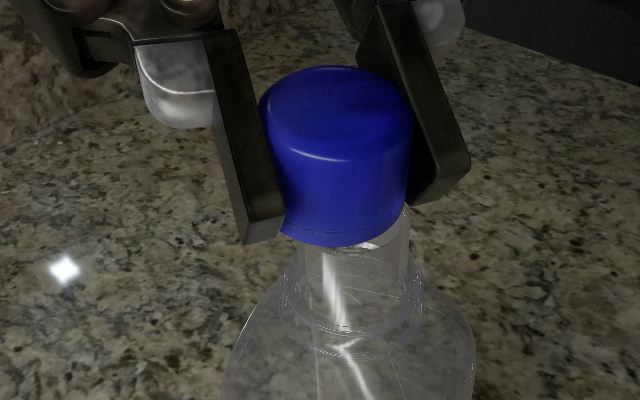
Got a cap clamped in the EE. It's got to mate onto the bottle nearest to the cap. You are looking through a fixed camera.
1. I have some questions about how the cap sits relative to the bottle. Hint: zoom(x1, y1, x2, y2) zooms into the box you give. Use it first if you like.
zoom(190, 30, 460, 300)
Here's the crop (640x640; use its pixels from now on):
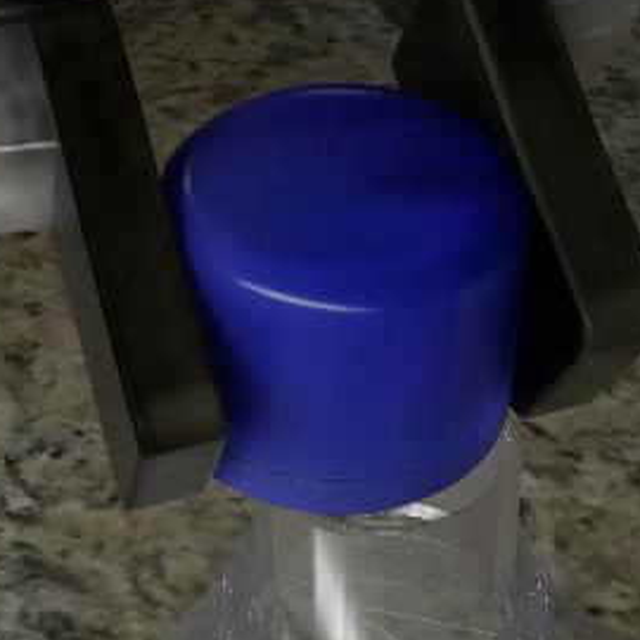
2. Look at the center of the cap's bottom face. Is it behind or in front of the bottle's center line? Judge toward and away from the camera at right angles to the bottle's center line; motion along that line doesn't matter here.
In front
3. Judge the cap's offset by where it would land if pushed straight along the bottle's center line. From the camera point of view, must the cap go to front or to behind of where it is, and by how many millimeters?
To behind, 1.4 mm
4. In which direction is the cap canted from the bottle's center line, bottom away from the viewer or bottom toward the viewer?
Away
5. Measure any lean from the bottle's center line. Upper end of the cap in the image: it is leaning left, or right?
right
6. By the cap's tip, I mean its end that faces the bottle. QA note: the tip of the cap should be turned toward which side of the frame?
Right
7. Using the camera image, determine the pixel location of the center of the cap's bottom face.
x=335, y=386
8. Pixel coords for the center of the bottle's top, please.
x=386, y=445
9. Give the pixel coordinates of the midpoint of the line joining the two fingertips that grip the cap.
x=390, y=425
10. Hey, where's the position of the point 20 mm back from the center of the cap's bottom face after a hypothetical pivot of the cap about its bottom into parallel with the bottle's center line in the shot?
x=332, y=193
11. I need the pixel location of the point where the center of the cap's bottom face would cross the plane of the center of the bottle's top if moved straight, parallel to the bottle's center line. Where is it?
x=336, y=455
